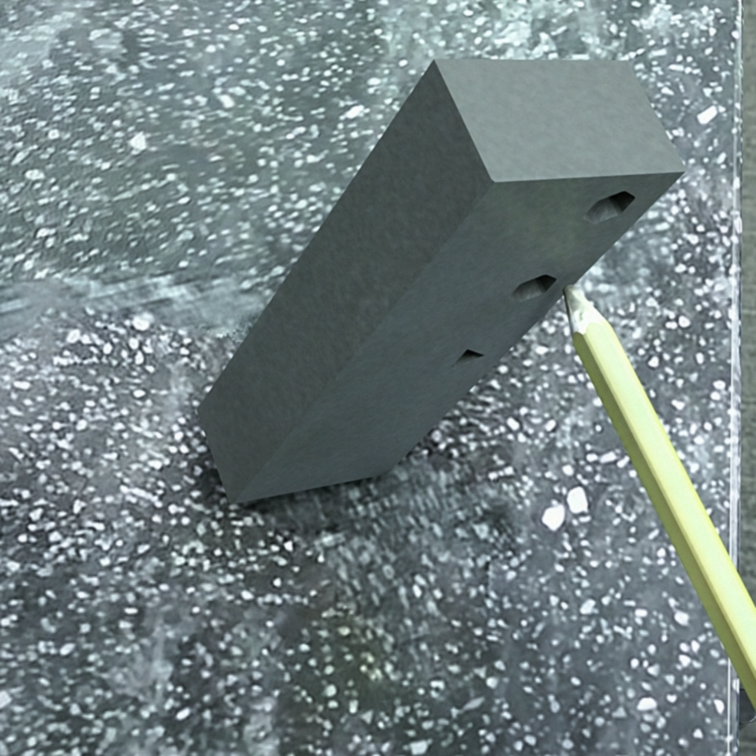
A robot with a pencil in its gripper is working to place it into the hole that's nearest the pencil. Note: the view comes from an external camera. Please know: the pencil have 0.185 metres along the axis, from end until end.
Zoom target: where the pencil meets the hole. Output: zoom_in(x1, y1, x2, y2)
zoom_in(430, 160, 670, 400)
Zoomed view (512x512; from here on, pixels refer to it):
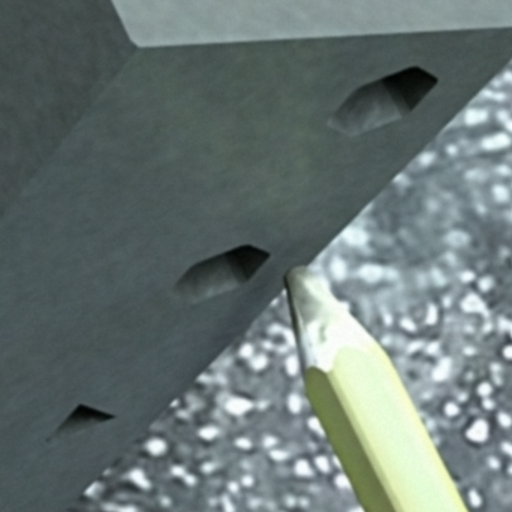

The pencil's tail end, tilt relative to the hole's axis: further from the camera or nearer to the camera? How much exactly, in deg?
1° further

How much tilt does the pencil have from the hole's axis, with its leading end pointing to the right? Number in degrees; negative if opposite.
-1

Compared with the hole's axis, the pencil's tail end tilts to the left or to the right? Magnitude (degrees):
1° right

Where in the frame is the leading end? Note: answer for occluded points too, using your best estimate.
x=293, y=269

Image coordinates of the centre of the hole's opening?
x=218, y=274

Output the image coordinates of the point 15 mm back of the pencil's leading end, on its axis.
x=363, y=408

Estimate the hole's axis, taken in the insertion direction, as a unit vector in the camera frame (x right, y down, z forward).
[-0.36, -0.86, 0.36]

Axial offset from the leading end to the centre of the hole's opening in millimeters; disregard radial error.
2.4 mm

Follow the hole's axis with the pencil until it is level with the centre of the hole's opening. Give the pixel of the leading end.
x=282, y=247

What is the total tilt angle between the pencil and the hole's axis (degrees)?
1
